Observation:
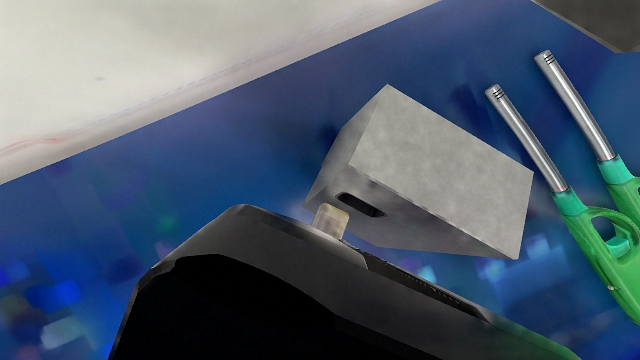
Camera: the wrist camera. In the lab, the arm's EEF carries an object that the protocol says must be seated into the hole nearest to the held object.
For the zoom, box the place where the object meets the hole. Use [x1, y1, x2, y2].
[280, 150, 410, 280]
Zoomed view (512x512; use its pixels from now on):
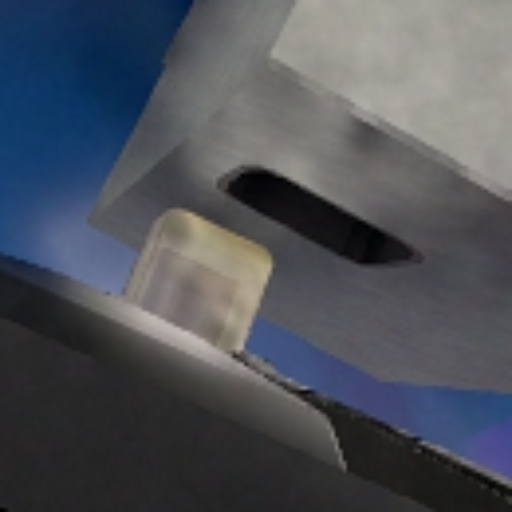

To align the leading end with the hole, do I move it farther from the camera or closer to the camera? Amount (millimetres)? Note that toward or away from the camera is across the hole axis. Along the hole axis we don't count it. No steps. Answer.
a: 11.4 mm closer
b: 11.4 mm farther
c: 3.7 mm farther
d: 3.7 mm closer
a

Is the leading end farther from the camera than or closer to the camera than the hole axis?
farther

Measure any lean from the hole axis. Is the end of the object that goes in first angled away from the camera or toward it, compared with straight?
away

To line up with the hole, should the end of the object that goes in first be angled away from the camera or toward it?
toward

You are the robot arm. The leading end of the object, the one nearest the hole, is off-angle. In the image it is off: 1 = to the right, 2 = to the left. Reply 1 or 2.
2

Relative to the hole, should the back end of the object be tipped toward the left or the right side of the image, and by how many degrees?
Toward the left side, 4.2 degrees
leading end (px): (215, 231)
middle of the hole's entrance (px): (314, 220)
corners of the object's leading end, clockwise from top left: (153, 215), (173, 198), (282, 250), (253, 262)
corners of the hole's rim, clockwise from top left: (216, 188), (258, 164), (426, 256), (362, 267)
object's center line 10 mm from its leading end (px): (185, 310)
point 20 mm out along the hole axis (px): (238, 396)
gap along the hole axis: 3.1 mm
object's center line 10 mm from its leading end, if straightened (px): (179, 308)
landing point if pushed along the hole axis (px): (226, 209)
